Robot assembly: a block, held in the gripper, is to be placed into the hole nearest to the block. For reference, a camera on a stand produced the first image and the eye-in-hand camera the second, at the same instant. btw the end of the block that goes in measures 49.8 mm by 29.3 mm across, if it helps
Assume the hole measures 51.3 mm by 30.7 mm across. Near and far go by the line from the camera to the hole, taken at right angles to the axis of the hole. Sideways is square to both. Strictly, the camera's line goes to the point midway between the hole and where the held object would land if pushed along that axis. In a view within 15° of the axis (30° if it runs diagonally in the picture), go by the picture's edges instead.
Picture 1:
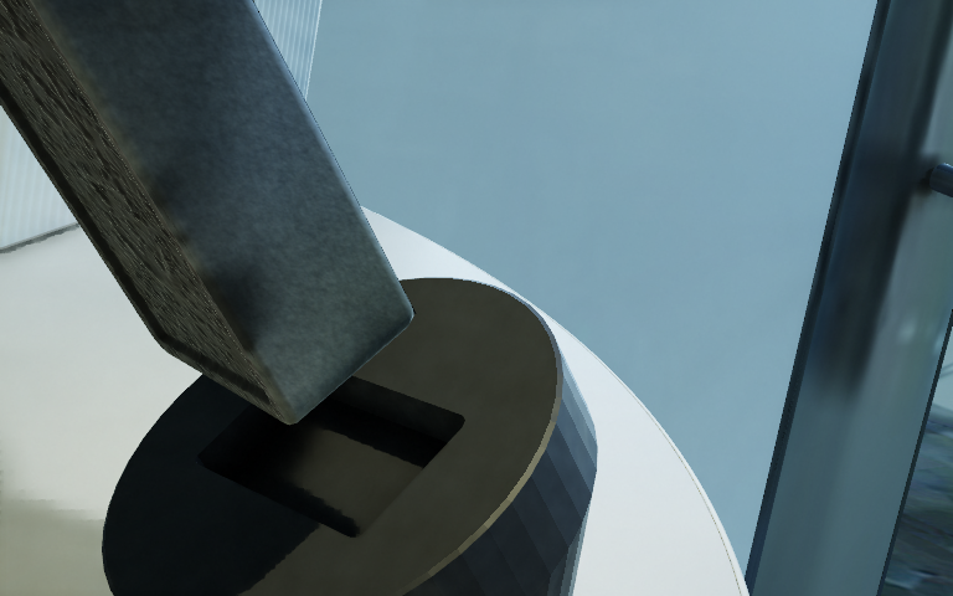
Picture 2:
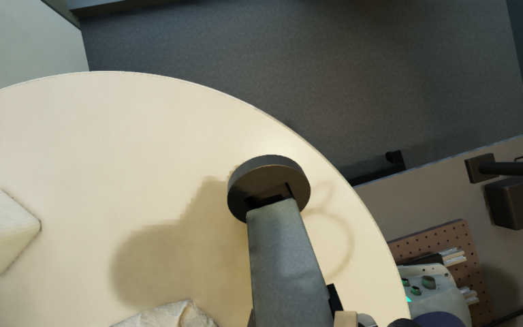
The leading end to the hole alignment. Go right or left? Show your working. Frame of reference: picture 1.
Leading end at (288, 341), hole at (325, 440)
Gap along the axis ≈ 22.5 mm
Pushed straight in, it lands at (342, 429)
Its miss has a component of 20.0 px right
Scale that way ≈ 5.41 px/mm
Offset = 20.0 / 5.41 = 3.7 mm
So: Left
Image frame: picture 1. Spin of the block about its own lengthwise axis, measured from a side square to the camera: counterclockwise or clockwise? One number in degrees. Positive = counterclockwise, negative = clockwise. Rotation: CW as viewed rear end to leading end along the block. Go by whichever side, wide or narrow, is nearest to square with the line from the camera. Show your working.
Across its leading end, its midline runs from (227, 392) to (347, 293)
Square to the camera, that would run from (218, 383) to (358, 301)
So it's rolled about 18° counterclockwise
So: 18
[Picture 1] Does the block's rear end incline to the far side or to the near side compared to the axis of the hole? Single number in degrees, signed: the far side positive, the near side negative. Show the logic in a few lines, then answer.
If it were straight, the block would be seen about 58° from end-on
It's seen about 59° from end-on
Its rear end leans 59 - 58 = 1° to the far side, so its leading end points to the near side
So: 1
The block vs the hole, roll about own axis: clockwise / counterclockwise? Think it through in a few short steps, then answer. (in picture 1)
Across its leading end, its midline runs from (227, 392) to (347, 293)
Matched to the hole, that would run from (231, 394) to (343, 291)
So it's rolled about 6° clockwise
So: Clockwise
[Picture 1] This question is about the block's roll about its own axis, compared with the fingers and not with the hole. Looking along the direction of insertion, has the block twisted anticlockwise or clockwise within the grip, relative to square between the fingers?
clockwise
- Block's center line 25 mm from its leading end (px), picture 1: (224, 232)
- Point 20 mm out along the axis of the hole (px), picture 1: (277, 363)
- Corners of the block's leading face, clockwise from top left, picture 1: (167, 357), (282, 264), (420, 325), (295, 433)
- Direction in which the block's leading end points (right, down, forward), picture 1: [0.37, 0.75, 0.54]
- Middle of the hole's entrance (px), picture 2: (269, 199)
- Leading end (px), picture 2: (273, 212)
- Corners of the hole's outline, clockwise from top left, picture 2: (243, 199), (287, 181), (295, 199), (254, 215)
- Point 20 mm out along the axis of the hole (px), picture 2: (273, 213)
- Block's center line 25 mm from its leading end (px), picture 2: (278, 233)
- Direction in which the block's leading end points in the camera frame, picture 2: [-0.12, -0.56, 0.82]
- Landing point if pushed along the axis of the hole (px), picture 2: (269, 197)
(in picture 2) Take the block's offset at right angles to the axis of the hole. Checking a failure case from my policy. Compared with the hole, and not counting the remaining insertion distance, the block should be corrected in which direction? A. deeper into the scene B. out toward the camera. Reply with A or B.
A
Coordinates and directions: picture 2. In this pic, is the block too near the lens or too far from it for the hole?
Too near
